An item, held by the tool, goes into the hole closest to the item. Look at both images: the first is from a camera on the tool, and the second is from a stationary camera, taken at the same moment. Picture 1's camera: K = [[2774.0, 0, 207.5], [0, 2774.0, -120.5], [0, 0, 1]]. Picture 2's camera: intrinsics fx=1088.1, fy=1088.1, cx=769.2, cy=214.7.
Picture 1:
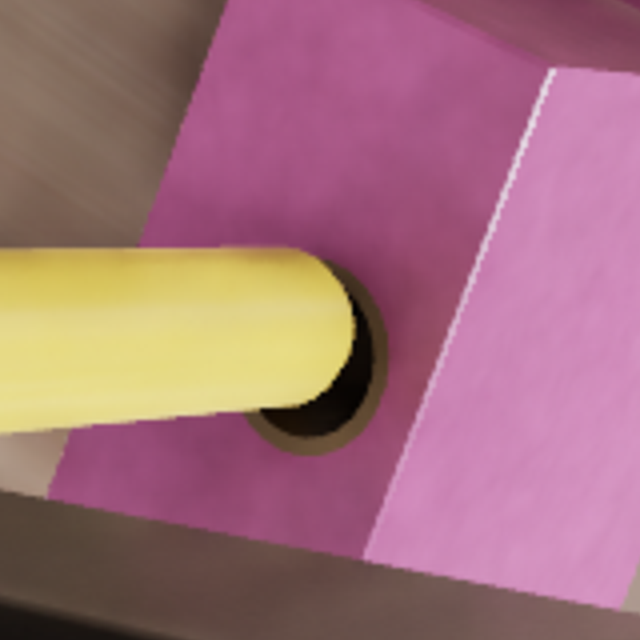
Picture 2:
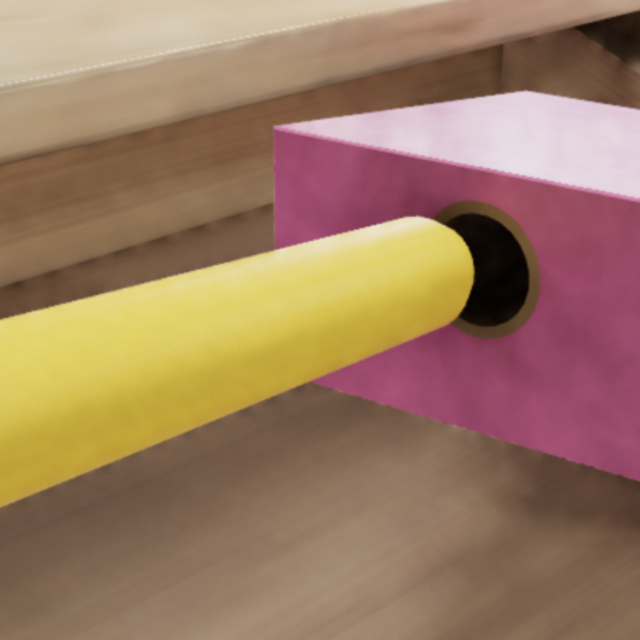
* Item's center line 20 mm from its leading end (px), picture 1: (178, 334)
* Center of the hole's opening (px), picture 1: (306, 355)
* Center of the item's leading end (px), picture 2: (437, 266)
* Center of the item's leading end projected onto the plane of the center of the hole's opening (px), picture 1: (324, 324)
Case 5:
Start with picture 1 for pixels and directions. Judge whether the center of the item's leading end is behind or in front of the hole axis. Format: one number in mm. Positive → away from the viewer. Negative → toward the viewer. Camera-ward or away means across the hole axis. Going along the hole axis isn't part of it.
-2.4
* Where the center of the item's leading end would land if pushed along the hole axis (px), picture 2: (456, 260)
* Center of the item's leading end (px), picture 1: (302, 326)
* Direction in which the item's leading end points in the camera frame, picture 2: [0.37, -0.17, 0.91]
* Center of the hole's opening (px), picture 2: (479, 270)
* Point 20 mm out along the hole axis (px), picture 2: (370, 311)
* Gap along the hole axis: 3.9 mm
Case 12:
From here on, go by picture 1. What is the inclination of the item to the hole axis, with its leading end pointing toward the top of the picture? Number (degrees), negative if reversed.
1
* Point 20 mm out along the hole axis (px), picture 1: (182, 363)
